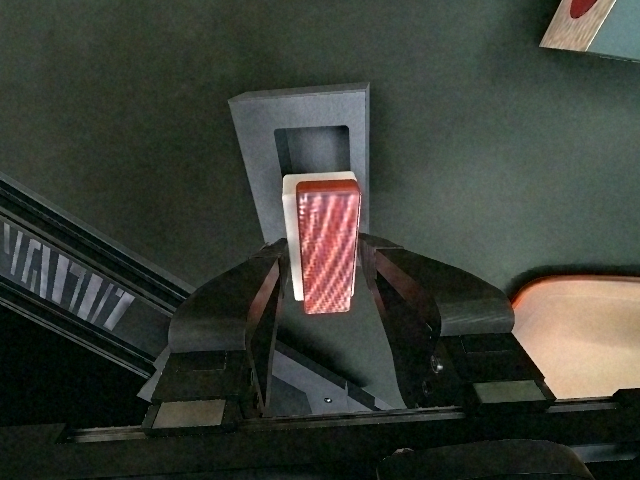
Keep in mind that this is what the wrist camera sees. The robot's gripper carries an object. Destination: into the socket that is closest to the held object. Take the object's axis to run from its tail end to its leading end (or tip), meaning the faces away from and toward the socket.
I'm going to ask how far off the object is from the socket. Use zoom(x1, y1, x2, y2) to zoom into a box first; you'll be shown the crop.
zoom(180, 80, 440, 340)
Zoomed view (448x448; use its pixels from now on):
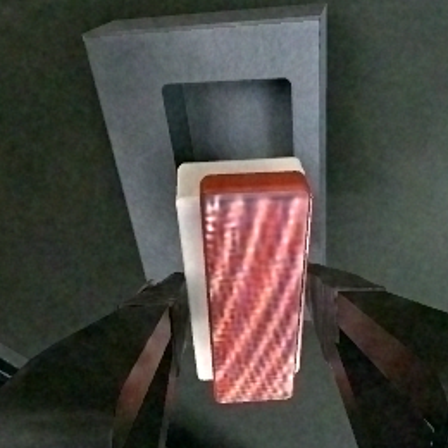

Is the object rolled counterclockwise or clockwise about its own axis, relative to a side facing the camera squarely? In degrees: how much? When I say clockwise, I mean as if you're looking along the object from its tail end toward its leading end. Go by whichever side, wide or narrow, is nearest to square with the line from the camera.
clockwise, 4 deg

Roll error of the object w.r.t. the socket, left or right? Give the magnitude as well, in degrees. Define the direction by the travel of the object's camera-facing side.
right, 5 deg

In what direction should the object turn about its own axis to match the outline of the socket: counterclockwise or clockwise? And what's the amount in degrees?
counterclockwise, 5 deg

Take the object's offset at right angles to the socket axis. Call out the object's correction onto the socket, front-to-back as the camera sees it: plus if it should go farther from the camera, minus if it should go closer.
-14.2 mm

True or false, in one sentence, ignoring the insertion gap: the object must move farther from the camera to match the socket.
False, it must not move farther from the camera.

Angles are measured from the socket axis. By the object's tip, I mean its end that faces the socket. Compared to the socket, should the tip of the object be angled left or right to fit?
Right.

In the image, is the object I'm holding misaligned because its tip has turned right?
No
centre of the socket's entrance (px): (237,200)
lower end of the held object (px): (241,257)
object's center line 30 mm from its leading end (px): (250,323)
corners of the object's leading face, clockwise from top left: (177,161), (299,154), (290,329), (197,336)
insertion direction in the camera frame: [0.20, -0.58, 0.79]
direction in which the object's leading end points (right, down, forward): [-0.07, -0.63, 0.77]
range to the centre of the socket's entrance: 15.7 cm
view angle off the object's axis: 37 deg
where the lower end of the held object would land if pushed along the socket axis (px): (246,244)
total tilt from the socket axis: 16 deg
